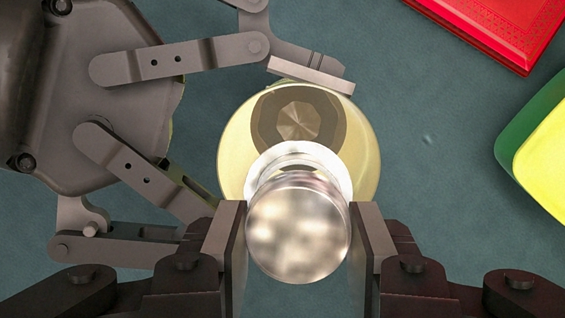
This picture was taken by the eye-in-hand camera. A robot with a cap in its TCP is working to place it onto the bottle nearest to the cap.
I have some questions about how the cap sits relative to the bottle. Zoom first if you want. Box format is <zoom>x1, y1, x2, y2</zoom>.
<zoom>230, 100, 440, 310</zoom>
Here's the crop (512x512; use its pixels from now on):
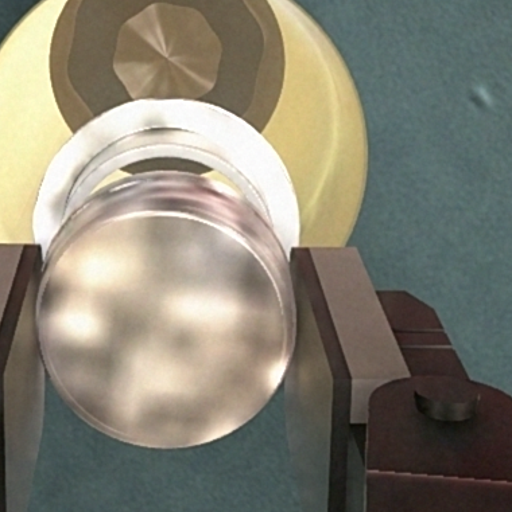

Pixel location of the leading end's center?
(165, 292)

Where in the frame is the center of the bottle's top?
(166, 251)

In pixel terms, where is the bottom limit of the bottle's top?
(165, 357)

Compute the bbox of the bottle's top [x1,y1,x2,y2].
[57, 143, 276, 356]

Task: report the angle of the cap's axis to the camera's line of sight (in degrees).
18

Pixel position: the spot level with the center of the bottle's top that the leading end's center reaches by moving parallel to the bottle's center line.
(165, 284)

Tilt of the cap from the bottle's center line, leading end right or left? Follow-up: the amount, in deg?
1 deg right

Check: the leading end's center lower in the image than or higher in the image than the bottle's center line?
Lower

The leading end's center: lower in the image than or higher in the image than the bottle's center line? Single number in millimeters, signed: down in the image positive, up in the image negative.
+3.8

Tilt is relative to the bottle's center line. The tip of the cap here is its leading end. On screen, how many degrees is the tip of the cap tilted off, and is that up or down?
2°, up
